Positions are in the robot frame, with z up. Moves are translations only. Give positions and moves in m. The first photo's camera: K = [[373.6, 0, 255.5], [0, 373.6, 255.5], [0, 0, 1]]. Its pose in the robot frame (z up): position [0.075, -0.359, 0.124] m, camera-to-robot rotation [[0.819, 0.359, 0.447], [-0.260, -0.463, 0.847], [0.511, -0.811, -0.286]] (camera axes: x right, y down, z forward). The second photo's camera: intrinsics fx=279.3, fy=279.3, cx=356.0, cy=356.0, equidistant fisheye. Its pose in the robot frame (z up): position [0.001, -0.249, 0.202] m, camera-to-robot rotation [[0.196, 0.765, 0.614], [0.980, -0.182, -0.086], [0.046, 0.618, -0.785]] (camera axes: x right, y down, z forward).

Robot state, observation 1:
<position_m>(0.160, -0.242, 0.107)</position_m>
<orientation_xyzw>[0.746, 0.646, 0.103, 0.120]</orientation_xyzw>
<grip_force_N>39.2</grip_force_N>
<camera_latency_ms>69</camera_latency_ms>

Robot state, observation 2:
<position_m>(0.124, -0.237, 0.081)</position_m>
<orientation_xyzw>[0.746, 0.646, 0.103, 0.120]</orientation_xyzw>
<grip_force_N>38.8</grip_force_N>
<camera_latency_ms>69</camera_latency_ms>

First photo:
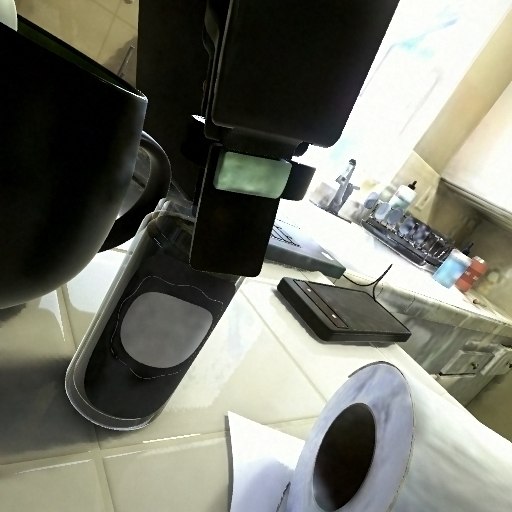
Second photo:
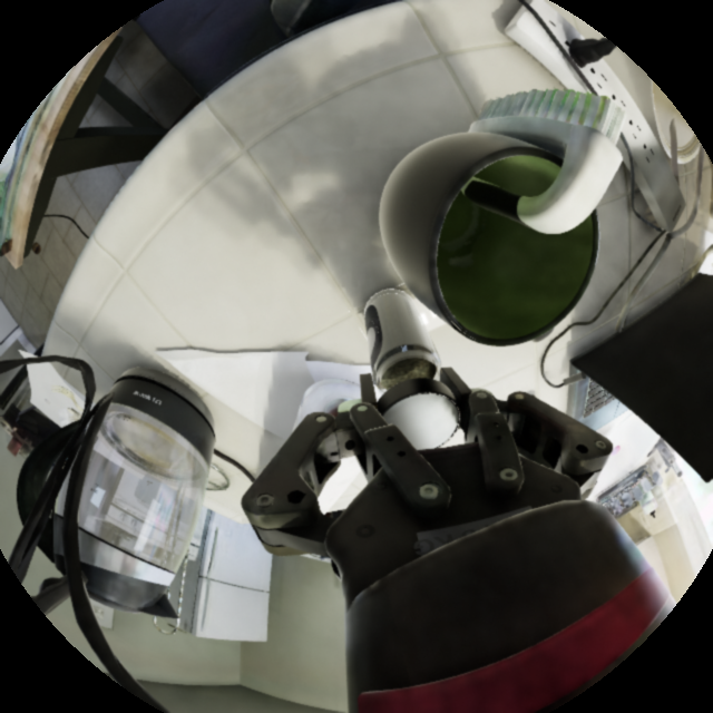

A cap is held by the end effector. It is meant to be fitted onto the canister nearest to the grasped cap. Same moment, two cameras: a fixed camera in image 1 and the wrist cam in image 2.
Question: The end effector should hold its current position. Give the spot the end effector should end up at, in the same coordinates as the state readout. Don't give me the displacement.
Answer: (0.124, -0.237, 0.081)

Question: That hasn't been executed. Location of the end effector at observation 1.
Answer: (0.160, -0.242, 0.107)

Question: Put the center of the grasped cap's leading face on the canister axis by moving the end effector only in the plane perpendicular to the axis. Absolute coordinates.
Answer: (0.123, -0.235, 0.081)
